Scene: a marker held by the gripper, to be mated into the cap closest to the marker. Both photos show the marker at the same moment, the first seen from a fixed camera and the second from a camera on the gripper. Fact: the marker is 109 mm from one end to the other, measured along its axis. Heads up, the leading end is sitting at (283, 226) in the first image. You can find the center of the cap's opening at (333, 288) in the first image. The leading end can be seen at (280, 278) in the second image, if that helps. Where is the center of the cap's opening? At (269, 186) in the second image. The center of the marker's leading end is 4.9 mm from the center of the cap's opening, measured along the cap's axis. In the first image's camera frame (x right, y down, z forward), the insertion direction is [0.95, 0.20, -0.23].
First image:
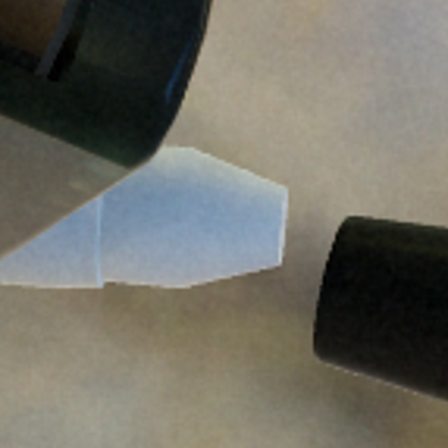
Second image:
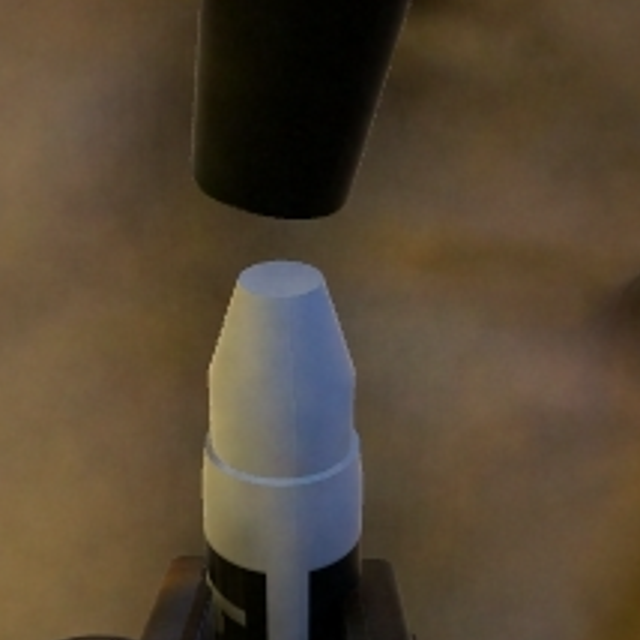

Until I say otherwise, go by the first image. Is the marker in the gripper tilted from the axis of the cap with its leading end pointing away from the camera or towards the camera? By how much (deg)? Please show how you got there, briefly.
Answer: Leading end at (283, 226)
10 mm back along its center line: (186, 218)
If it were straight, that would be at (190, 206)
The difference has a component of 3.0 px towards the camera
At about 2.28 px/mm, that's 3.0 / 2.28 = 1.3 mm
Its tail end leans asin(1.3 / 10) = 7° that way, so its leading end points away from the camera
Final answer: away, 7°

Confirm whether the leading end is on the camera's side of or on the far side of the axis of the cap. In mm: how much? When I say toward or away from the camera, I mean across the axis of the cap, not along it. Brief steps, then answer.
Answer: The first image: leading end at (283, 226), cap at (333, 288)
The second image: leading end at (280, 278), cap at (269, 186)
Let g be the gap along the axis, d the offset away from the first image's camera, and s the offset downward in the first image
s ≈ -5.1 mm
In the first image it looks 6.4 mm out along the axis: 0.98 g - 0.17 d = 6.4
In the second image it looks 2.5 mm across the axis (right is positive): -0.71 d + 0.71 s = 2.5
Solving: g = 5.0 mm, d = -8.6 mm
Final answer: camera's side, 8.6 mm

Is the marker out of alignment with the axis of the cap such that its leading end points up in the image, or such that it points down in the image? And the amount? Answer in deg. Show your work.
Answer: Leading end at (283, 226)
10 mm back along its center line: (186, 218)
If it were straight, that would be at (190, 206)
The difference has a component of 12.3 px down in the image
At about 9.74 px/mm, that's 12.3 / 9.74 = 1.3 mm
Its tail end leans asin(1.3 / 10) = 7° that way, so its leading end points up in the image
Final answer: up, 7°

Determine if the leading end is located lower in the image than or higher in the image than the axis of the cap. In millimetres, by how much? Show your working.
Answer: Leading end at (283, 226), cap at (333, 288)
Gap along the axis ≈ 4.9 mm
Pushed straight in, it lands at (329, 236)
Its miss has a component of 49.6 px up in the image
Scale that way ≈ 9.69 px/mm
Offset = 49.6 / 9.69 = 5.1 mm
Final answer: higher, 5.1 mm
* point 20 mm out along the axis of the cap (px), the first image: (153, 248)
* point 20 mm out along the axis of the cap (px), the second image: (238, 361)
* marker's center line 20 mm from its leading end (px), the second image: (282, 456)
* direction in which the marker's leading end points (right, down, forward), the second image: [-0.04, -0.84, -0.54]
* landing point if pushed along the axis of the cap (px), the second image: (289, 230)
